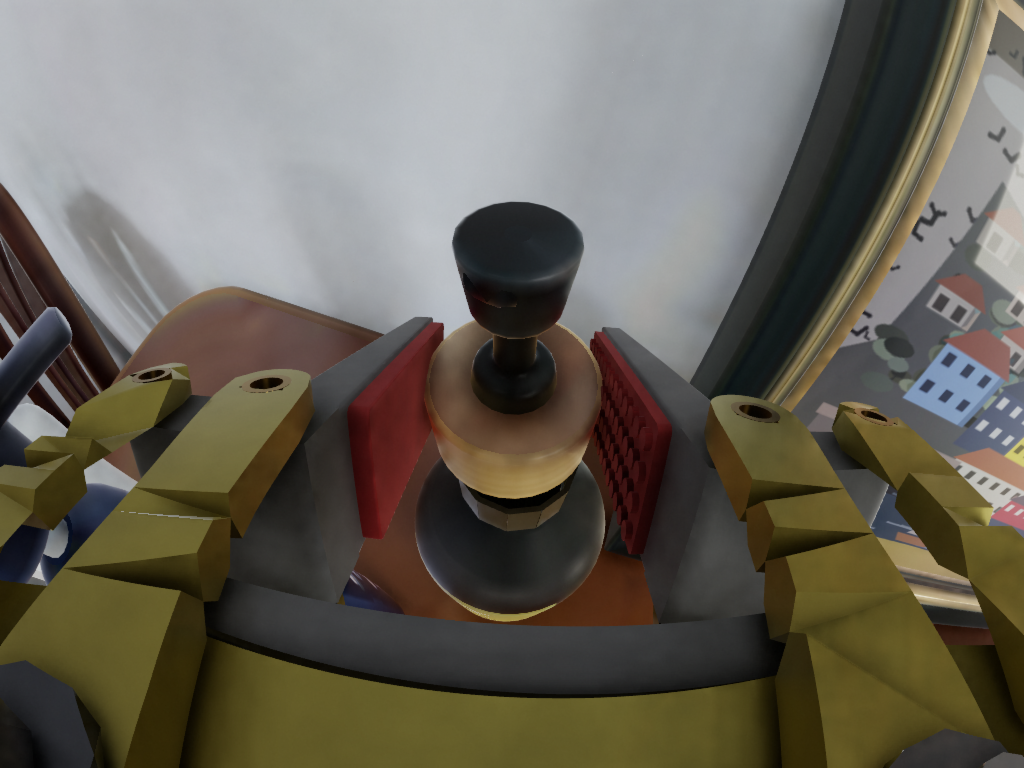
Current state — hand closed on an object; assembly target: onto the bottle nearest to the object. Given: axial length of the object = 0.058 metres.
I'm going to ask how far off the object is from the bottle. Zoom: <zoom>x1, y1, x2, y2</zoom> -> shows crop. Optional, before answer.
<zoom>280, 150, 700, 570</zoom>
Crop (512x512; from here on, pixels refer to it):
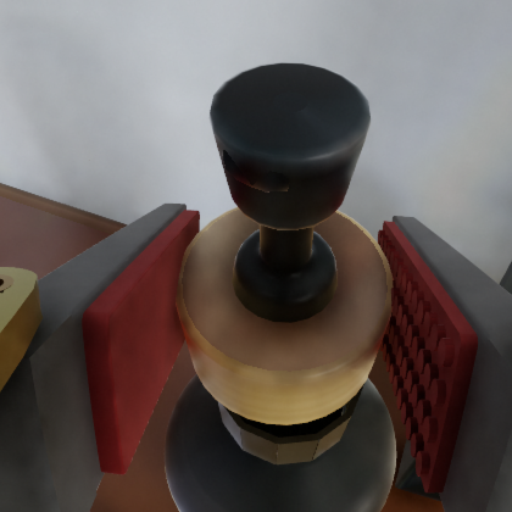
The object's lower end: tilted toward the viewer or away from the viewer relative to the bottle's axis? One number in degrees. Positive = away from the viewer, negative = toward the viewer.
-1.7
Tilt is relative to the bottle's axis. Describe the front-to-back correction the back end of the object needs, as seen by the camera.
Leaning toward the camera
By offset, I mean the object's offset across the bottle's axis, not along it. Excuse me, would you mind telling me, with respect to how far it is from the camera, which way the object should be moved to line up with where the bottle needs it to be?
Nearer the camera
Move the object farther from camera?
No
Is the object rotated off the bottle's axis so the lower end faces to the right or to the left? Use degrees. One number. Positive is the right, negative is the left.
1.1
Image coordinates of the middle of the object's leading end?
(282, 339)
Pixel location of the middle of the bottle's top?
(289, 370)
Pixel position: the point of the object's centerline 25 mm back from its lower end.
(285, 266)
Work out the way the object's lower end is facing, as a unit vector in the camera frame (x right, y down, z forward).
[-0.02, 0.55, 0.83]
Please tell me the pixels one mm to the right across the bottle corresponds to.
4.8
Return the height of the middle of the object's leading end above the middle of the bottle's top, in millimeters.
6
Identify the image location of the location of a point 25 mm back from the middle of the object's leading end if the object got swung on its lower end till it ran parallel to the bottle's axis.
(287, 270)
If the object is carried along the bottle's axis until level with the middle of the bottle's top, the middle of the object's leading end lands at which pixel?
(281, 352)
